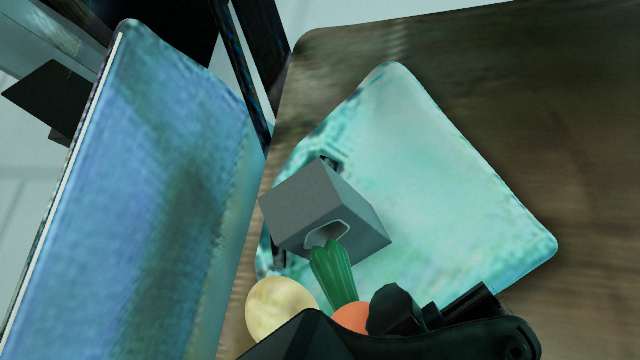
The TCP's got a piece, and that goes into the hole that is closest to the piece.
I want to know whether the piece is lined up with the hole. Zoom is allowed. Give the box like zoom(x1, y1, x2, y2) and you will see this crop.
zoom(220, 160, 420, 360)
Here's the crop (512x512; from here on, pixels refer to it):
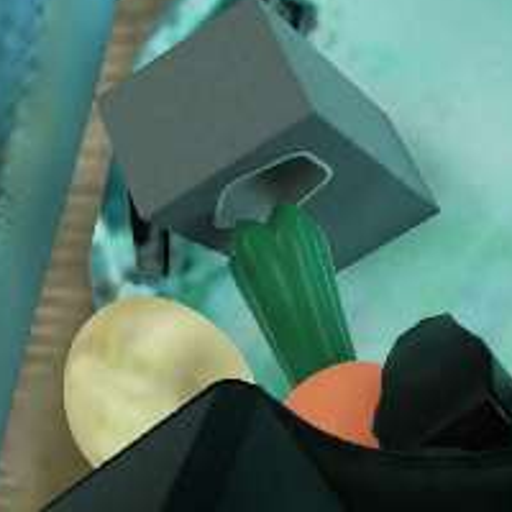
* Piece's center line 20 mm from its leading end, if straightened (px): (312, 329)

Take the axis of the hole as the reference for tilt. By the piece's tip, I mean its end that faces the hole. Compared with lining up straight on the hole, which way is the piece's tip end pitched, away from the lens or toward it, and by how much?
Away from the lens, 10°

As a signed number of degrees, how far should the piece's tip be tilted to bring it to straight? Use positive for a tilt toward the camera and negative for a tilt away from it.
+10°
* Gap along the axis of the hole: 0.6 cm
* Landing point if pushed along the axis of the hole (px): (254, 199)
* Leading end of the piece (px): (266, 226)

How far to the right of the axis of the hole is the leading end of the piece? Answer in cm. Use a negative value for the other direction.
-0.3
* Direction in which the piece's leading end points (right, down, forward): [-0.33, -0.67, 0.67]
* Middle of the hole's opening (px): (271, 192)
